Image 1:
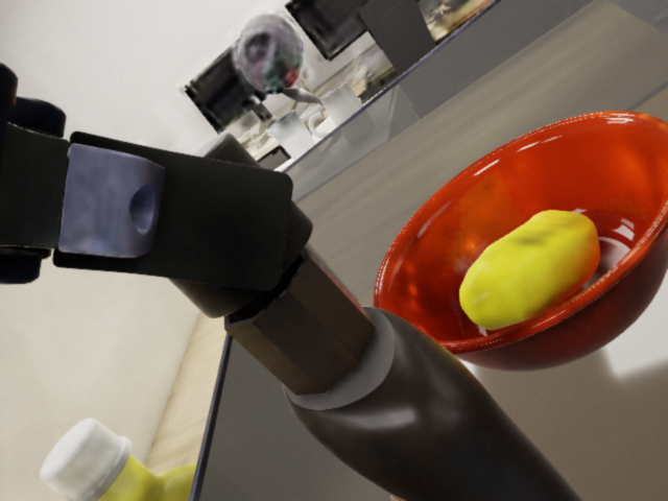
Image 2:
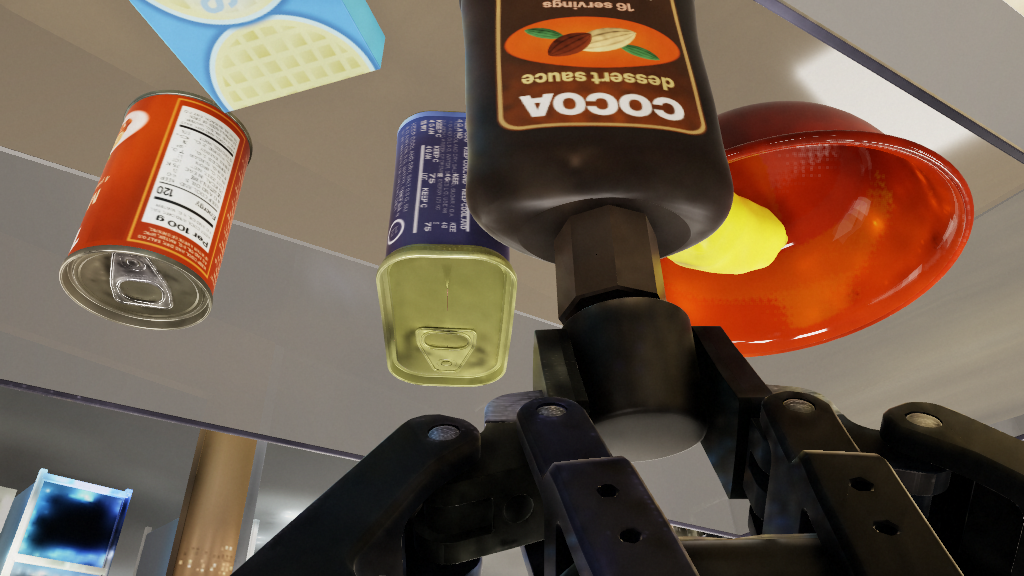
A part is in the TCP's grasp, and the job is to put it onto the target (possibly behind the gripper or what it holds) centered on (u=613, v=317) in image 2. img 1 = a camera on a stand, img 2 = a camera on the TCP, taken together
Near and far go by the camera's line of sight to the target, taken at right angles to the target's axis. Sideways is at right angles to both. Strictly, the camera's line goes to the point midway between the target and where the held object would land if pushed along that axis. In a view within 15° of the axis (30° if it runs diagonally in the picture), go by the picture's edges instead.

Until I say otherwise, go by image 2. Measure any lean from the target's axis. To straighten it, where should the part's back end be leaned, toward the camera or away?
It should be leaned toward the camera.

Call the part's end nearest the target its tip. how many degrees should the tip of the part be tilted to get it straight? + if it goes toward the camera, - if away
-1.9°

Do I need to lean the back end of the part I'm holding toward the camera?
Yes.

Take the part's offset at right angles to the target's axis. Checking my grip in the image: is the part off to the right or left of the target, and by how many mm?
Right, 2.0 mm

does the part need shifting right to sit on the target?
no

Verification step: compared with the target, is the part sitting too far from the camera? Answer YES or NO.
YES

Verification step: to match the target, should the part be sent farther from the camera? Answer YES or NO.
NO

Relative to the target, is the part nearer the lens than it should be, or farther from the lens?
Farther
